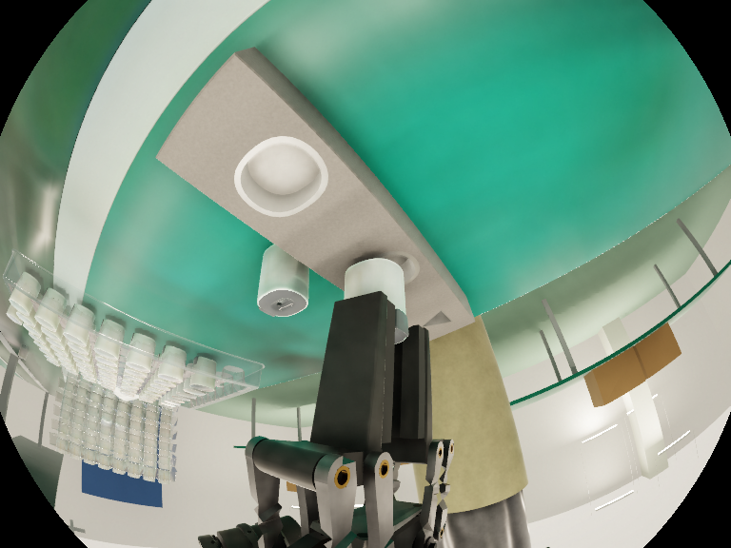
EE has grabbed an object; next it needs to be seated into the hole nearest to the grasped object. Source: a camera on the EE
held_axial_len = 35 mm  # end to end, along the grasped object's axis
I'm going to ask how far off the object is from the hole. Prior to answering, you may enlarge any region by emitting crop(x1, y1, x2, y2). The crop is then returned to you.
crop(290, 160, 470, 340)
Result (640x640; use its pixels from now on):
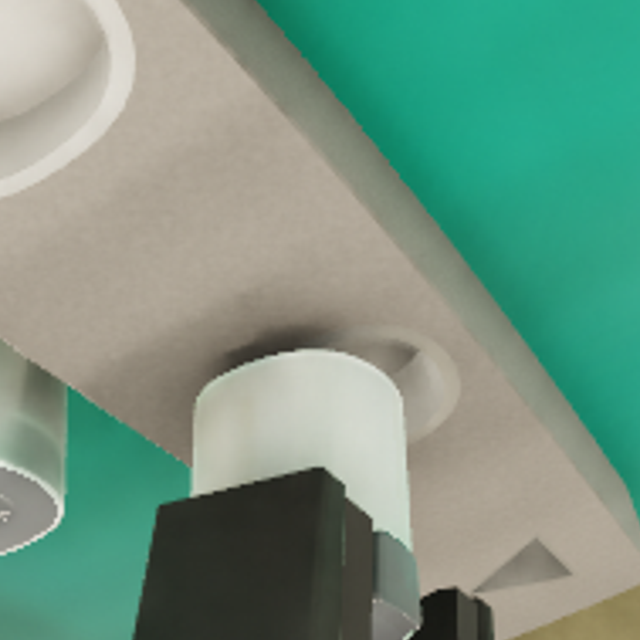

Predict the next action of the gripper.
Swing the object's tail end 8.0 degrees right and 3.6 degrees towards the camera, pivoting on its leading end. Shift the object 7 mm right and 7 mm away from the camera. Then slide it straight in.
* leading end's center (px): (298, 410)
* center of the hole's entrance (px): (344, 406)
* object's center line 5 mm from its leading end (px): (299, 439)
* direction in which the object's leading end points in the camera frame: [0.01, -0.83, 0.55]
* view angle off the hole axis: 52.6 degrees
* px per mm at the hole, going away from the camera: 3.9
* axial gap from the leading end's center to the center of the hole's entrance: 4 mm
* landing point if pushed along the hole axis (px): (294, 386)
